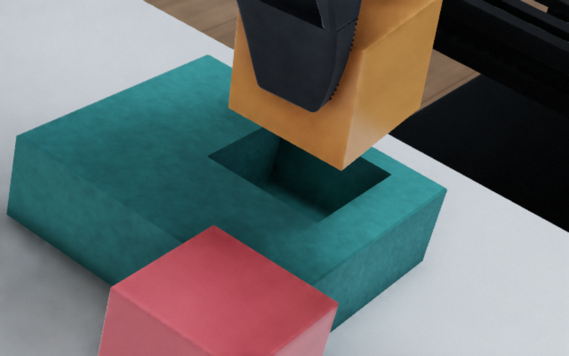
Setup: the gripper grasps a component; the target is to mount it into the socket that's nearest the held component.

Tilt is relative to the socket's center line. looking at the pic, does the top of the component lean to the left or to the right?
left
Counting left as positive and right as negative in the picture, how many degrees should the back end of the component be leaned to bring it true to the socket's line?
-5°
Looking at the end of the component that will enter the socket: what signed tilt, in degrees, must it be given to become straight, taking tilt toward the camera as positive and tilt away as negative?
8°
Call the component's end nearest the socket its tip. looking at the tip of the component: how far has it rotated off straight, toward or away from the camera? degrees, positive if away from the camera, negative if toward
+8°
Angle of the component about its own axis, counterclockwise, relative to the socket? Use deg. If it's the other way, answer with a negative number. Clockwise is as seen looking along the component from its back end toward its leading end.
0
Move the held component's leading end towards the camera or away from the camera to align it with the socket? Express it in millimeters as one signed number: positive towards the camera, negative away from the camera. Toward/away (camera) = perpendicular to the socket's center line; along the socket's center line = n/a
-4
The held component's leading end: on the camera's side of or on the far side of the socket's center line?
camera's side
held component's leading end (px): (325,108)
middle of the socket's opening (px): (301,165)
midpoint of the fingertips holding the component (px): (344,64)
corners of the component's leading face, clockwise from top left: (227,108), (310,51), (420,108), (340,172)
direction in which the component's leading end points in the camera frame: [-0.11, 0.76, 0.64]
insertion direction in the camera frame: [-0.22, 0.82, 0.53]
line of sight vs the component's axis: 53 deg
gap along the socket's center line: 23 mm
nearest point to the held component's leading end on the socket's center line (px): (318,100)
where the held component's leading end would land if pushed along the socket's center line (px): (306,174)
